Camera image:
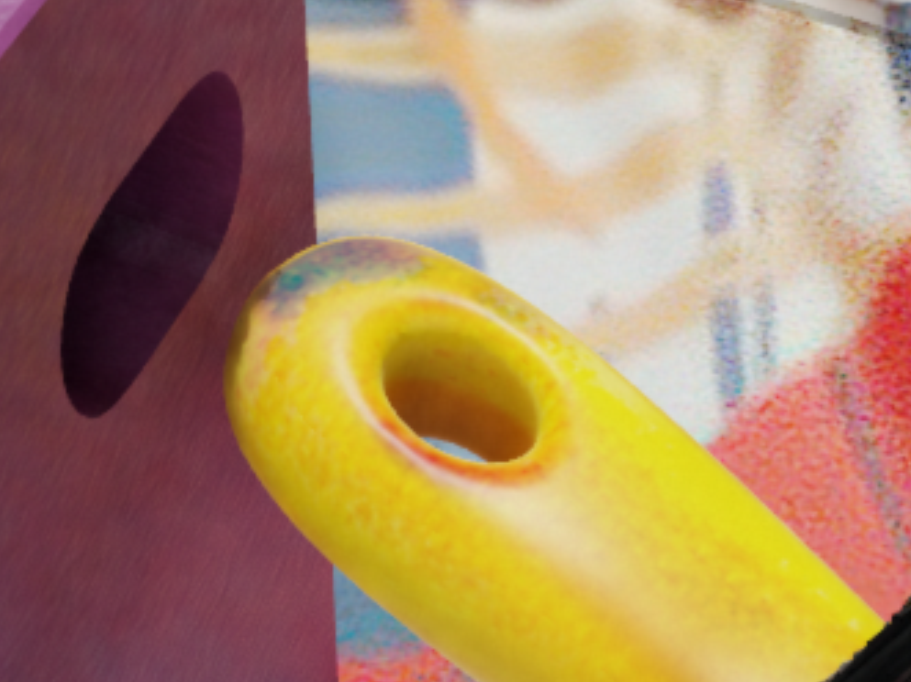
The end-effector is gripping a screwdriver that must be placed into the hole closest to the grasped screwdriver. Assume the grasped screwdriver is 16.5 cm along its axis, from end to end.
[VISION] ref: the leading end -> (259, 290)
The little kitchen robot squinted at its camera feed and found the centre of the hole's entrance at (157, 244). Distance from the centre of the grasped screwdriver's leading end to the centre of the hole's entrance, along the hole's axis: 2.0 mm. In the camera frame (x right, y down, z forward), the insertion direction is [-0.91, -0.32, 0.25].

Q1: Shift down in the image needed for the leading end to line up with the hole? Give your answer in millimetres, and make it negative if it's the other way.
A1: -0.4
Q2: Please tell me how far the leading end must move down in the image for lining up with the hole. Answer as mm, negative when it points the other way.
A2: -0.4
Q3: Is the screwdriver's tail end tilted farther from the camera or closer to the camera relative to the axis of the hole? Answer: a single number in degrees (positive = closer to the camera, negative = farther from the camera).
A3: 7
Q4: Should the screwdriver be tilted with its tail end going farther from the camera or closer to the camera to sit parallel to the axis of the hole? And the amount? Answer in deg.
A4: farther, 7°
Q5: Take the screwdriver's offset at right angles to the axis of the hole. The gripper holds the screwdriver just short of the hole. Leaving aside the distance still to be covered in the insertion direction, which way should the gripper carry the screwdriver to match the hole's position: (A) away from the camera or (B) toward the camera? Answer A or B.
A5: B
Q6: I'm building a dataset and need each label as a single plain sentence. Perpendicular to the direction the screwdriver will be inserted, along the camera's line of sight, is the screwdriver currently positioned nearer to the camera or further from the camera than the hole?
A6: It is positioned further from the camera.
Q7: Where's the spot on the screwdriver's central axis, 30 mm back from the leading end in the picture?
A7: (632, 598)
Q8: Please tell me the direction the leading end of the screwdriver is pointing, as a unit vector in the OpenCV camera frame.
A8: [-0.74, -0.57, 0.36]
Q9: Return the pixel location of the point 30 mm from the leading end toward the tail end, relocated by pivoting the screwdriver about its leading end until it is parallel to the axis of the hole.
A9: (719, 463)
